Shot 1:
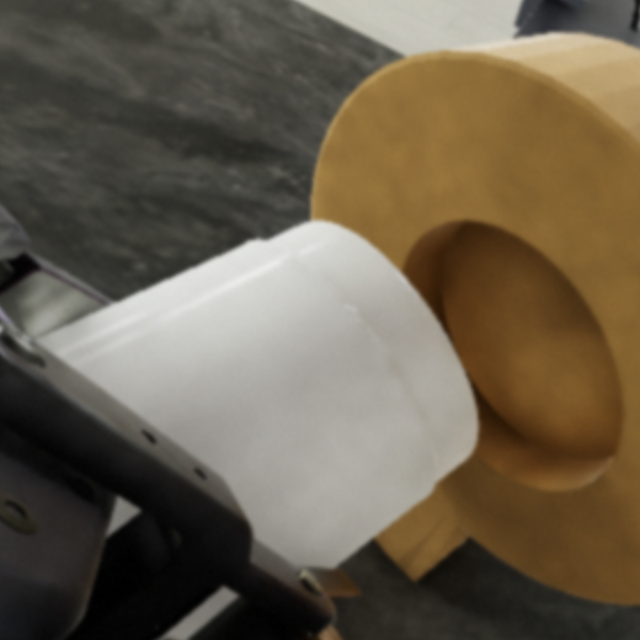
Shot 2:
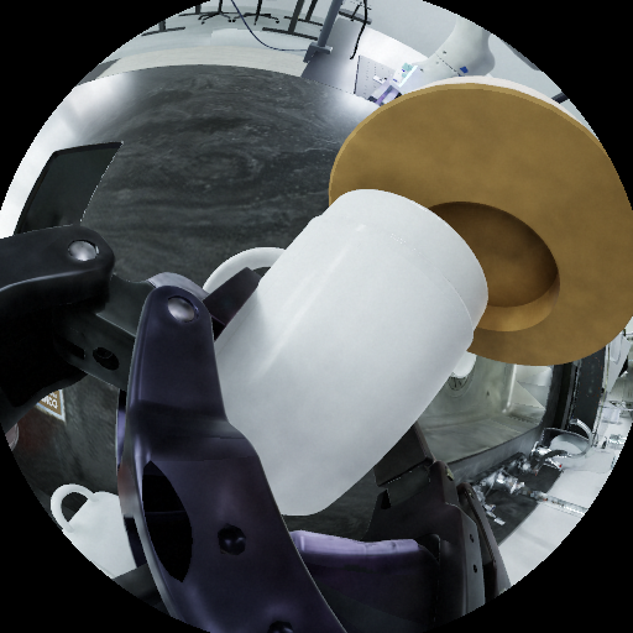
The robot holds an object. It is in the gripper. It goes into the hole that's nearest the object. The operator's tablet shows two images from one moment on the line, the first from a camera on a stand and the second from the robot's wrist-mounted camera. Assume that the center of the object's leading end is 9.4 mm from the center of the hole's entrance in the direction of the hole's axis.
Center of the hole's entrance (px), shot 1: (501, 363)
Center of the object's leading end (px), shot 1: (390, 343)
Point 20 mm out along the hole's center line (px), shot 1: (438, 402)
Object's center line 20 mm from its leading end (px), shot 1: (317, 388)
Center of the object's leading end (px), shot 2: (407, 259)
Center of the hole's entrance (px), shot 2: (475, 279)
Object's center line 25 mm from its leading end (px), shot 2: (369, 311)
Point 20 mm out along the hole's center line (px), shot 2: (461, 320)
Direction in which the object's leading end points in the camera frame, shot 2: [0.63, -0.78, 0.03]
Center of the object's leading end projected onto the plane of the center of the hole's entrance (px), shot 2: (416, 243)
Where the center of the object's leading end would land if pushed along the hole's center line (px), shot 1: (419, 328)

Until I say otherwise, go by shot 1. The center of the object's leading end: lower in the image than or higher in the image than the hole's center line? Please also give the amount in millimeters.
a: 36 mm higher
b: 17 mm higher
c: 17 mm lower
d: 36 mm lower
b

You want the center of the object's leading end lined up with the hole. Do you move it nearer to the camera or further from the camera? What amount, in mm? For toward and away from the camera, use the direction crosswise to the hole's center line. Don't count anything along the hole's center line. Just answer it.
Nearer, 22 mm

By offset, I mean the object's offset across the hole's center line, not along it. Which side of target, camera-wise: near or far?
Far.

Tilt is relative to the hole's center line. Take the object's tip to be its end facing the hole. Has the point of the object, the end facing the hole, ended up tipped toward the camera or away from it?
Toward the camera

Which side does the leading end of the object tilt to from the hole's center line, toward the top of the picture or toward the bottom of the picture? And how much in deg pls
Up, 4 deg

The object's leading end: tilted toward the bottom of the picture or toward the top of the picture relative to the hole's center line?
Up

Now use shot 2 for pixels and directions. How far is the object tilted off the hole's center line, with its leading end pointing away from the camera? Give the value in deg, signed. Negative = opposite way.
-9

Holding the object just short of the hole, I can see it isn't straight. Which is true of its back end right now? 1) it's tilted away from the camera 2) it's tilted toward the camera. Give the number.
1
